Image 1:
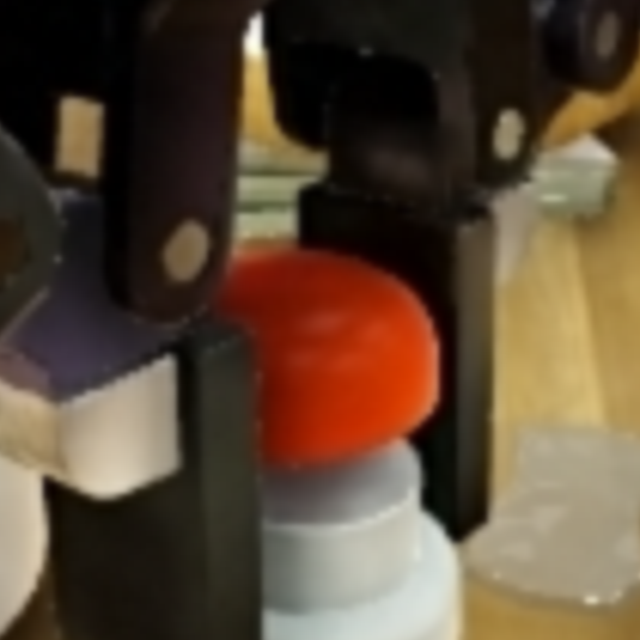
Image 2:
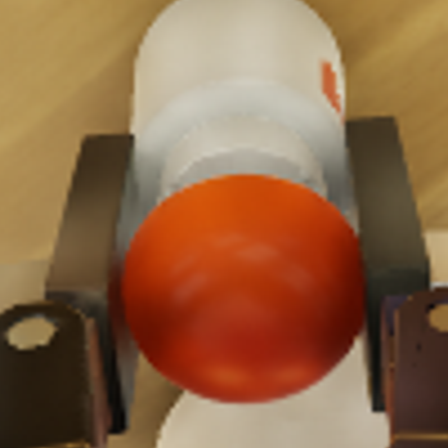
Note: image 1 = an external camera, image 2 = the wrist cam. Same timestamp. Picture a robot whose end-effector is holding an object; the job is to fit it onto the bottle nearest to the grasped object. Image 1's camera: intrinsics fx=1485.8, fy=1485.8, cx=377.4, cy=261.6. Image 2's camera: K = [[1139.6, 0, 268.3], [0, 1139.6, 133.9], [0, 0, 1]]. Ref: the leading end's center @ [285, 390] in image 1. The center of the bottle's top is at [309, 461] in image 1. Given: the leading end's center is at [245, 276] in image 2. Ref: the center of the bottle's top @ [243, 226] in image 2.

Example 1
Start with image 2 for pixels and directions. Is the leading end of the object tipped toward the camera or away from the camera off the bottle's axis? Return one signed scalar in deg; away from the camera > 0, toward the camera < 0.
-3

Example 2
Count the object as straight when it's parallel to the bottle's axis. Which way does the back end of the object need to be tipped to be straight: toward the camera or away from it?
The back end needs to be tipped toward the camera.

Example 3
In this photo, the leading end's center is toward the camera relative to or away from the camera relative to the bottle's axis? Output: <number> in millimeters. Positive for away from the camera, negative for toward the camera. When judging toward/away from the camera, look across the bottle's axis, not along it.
3.3

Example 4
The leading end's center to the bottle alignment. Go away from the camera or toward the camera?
Toward
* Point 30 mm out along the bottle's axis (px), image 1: [315, 176]
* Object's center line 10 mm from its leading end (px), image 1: [284, 296]
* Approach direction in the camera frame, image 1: [-0.04, 0.90, 0.42]
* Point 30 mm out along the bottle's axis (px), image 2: [247, 368]
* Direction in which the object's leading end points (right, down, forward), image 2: [-0.02, -0.46, 0.89]
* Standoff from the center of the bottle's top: 6.7 mm
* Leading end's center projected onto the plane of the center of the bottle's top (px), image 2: [244, 248]
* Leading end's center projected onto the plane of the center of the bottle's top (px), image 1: [285, 449]
